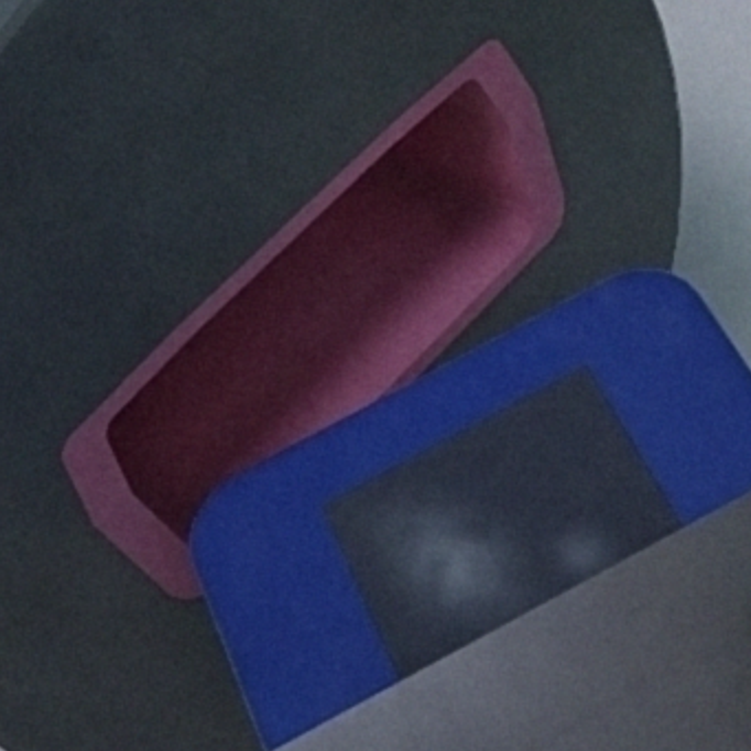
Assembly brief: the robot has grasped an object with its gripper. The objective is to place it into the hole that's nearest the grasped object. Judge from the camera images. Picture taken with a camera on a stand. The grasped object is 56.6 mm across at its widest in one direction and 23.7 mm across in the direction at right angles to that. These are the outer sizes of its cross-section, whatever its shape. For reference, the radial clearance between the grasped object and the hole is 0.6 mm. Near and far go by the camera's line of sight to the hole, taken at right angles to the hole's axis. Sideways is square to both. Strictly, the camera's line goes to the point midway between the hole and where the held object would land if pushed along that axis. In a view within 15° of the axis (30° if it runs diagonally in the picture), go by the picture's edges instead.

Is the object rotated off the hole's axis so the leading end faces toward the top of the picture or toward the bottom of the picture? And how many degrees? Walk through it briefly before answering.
Leading end at (446, 421)
10 mm back along its center line: (485, 496)
If it were straight, that would be at (513, 458)
The difference has a component of 46.7 px toward the bottom of the picture
At about 10.34 px/mm, that's 46.7 / 10.34 = 4.5 mm
Its back end leans asin(4.5 / 10) = 27° that way, so its leading end points toward the top of the picture
=> up, 27°
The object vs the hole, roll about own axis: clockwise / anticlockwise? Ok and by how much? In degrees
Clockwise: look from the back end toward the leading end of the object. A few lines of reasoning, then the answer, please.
Across its leading end, its midline runs from (223, 540) to (664, 306)
Matched to the hole, that would run from (222, 539) to (664, 308)
So it's rolled about 1° anticlockwise
=> anticlockwise, 1°
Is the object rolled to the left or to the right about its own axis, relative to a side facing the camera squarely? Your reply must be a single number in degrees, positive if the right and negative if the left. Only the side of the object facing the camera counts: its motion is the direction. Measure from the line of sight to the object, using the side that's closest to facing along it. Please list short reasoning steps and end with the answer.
Across its leading end, its midline runs from (223, 540) to (664, 306)
Square to the camera, that would run from (223, 541) to (663, 304)
So it's rolled about 1° to the right
=> 1
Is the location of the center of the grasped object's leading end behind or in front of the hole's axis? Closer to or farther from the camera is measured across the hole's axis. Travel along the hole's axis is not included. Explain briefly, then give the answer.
Leading end at (446, 421), hole at (341, 317)
Gap along the axis ≈ 18.3 mm
Pushed straight in, it lands at (334, 360)
Its miss has a component of 14.6 px away from the viewer
Scale that way ≈ 6.61 px/mm
Offset = 14.6 / 6.61 = 2.2 mm
=> behind
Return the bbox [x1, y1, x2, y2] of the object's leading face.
[209, 267, 672, 576]
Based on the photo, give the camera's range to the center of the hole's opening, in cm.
22.1 cm
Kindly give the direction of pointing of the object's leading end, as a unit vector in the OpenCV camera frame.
[-0.41, -0.62, 0.67]
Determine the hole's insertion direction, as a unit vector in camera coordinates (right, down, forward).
[-0.68, -0.25, 0.68]
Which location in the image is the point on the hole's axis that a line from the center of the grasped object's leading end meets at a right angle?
(454, 376)
